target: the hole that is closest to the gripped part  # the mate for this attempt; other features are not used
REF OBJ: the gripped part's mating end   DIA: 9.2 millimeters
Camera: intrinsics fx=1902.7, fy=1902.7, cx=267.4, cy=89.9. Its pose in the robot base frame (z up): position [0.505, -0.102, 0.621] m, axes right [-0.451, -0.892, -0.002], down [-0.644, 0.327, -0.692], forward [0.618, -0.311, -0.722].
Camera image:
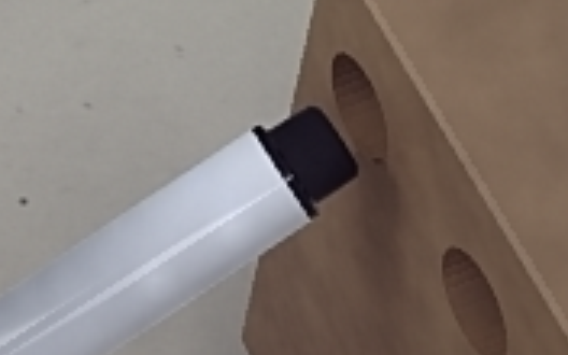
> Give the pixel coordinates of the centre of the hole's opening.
[359, 108]
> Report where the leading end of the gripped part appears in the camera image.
[339, 136]
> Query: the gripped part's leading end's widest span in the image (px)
87 px
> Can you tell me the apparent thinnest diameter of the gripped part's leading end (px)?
3 px
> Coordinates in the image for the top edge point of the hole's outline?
[338, 53]
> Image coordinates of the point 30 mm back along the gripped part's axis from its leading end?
[41, 333]
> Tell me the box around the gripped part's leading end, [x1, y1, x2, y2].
[315, 100, 363, 173]
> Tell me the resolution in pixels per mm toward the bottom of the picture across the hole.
11.5
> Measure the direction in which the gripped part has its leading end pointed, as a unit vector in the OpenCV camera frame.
[0.83, -0.55, 0.01]
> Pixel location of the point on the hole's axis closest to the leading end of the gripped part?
[319, 123]
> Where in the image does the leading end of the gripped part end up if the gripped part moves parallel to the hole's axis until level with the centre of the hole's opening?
[379, 121]
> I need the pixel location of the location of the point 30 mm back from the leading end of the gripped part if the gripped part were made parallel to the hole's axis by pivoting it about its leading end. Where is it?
[6, 263]
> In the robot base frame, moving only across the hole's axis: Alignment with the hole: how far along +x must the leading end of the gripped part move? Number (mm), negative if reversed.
3.5
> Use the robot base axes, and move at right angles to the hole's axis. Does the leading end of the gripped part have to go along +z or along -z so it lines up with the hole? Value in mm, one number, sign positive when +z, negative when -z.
-1.7
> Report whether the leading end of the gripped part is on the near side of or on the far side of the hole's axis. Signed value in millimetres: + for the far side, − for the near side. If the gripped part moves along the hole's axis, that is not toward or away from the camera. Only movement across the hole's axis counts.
-3.5
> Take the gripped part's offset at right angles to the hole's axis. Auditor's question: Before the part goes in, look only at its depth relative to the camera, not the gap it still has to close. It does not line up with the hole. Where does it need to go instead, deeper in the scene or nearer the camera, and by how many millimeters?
Deeper in the scene, 3.5 mm
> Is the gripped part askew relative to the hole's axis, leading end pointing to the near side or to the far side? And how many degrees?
Near side, 17.9 degrees
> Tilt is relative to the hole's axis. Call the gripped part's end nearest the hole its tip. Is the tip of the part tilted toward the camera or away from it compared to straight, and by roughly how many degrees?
Toward the camera, 17.9°
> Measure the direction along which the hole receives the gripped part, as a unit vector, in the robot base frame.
[0.00, -1.00, 0.00]
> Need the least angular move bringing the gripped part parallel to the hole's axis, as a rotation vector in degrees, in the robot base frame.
[22, 0, 1]
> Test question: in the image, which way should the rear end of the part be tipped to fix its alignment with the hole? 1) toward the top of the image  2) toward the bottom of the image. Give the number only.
1
